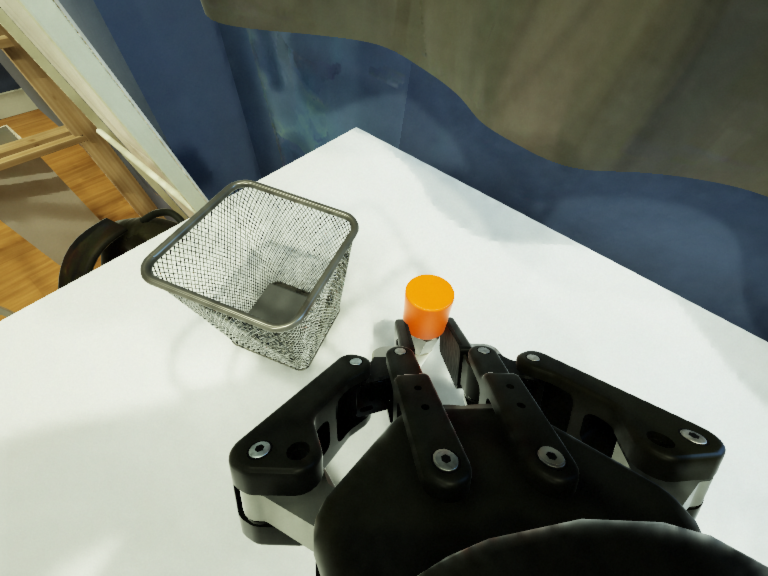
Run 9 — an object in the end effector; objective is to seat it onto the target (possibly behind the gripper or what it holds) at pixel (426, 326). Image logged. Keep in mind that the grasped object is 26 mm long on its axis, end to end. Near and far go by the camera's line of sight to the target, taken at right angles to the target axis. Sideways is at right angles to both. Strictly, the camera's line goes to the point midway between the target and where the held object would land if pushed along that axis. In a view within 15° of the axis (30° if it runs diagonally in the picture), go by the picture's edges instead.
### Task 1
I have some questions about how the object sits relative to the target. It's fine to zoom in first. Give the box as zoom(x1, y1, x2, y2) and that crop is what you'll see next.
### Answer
zoom(370, 260, 470, 360)
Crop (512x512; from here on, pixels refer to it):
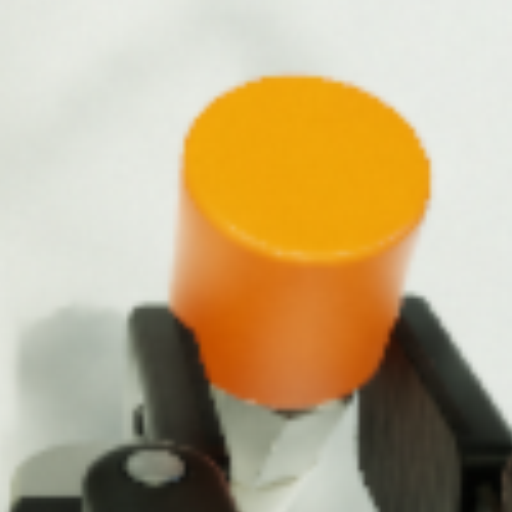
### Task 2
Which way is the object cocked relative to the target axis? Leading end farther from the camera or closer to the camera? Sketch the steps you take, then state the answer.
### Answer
If it were straight, the object would be seen about 30° from end-on
It's seen about 36° from end-on
Its rear end leans 36 - 30 = 6° farther from the camera, so its leading end points closer to the camera
So: Closer
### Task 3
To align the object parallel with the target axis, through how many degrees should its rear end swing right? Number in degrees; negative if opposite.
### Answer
8
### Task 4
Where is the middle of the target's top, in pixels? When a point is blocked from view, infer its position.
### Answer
(290, 339)
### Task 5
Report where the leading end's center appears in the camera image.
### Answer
(278, 317)
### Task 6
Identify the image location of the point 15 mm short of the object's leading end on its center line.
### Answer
(293, 232)
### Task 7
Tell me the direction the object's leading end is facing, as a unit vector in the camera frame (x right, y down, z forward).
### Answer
[0.00, 0.66, 0.75]
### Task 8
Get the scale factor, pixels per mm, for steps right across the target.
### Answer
9.0
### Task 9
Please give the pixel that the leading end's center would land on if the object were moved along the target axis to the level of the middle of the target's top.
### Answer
(269, 337)
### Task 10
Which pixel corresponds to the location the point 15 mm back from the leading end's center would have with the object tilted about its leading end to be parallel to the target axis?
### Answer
(309, 250)
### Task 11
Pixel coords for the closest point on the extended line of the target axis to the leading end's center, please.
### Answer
(300, 319)
